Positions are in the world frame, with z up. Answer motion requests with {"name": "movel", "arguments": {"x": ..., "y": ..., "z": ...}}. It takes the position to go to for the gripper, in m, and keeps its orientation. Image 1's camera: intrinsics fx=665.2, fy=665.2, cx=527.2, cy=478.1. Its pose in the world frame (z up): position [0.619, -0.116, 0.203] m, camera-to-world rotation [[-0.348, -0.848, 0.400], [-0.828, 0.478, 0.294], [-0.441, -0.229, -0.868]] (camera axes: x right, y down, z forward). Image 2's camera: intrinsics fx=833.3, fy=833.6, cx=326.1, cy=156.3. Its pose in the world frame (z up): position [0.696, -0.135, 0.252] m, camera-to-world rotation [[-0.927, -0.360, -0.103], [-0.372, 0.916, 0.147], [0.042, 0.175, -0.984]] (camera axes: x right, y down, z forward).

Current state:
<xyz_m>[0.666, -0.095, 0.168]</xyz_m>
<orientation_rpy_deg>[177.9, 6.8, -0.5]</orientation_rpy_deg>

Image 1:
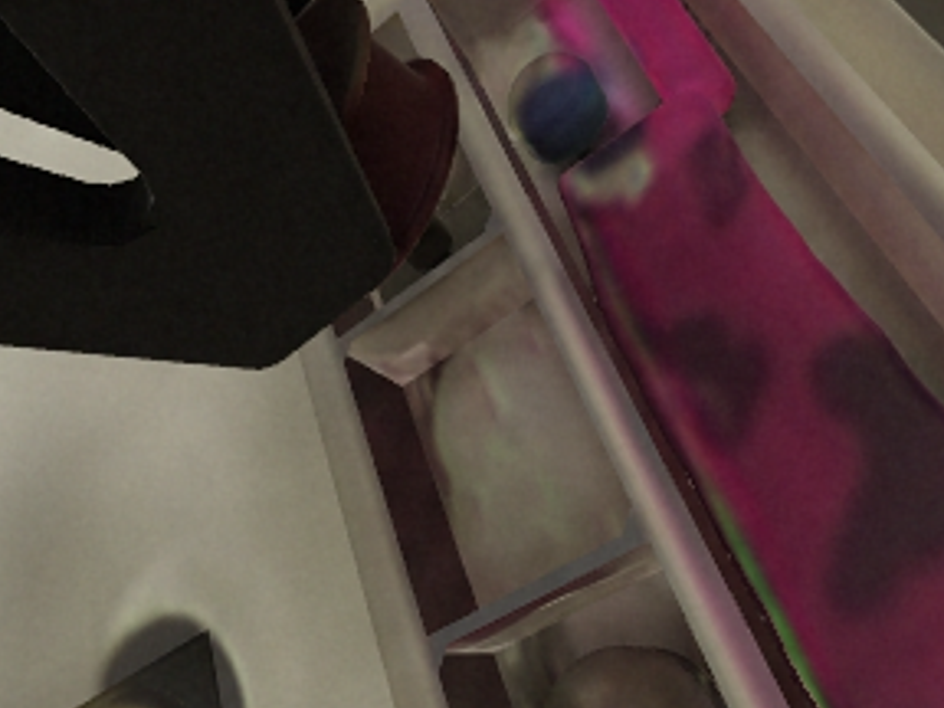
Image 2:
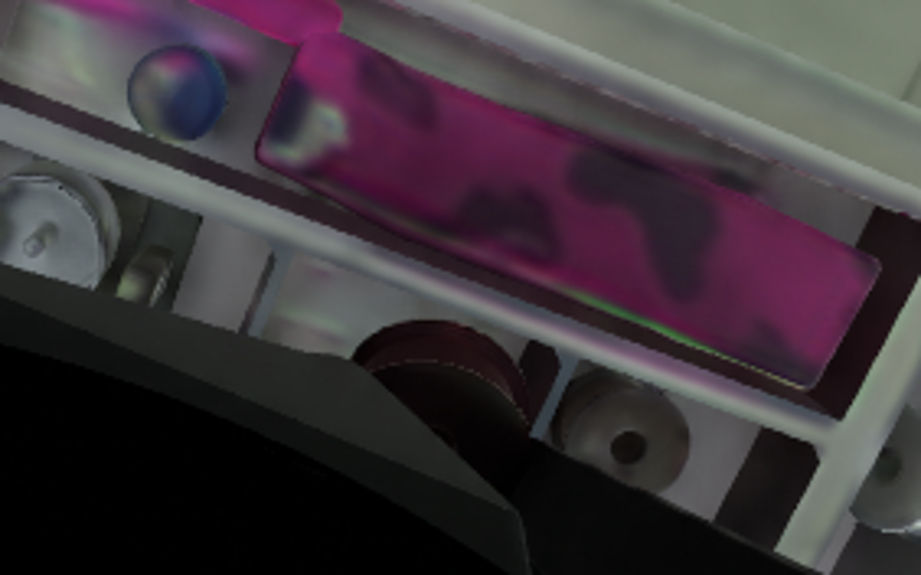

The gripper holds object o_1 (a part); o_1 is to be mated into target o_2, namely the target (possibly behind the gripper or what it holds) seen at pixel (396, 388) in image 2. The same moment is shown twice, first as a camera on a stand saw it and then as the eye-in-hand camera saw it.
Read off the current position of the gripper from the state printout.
[0.666, -0.095, 0.168]
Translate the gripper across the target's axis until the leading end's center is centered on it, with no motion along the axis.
{"name": "movel", "arguments": {"x": 0.661, "y": -0.082, "z": 0.168}}
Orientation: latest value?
[177.9, 6.8, -0.5]
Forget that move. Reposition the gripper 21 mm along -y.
{"name": "movel", "arguments": {"x": 0.666, "y": -0.116, "z": 0.168}}
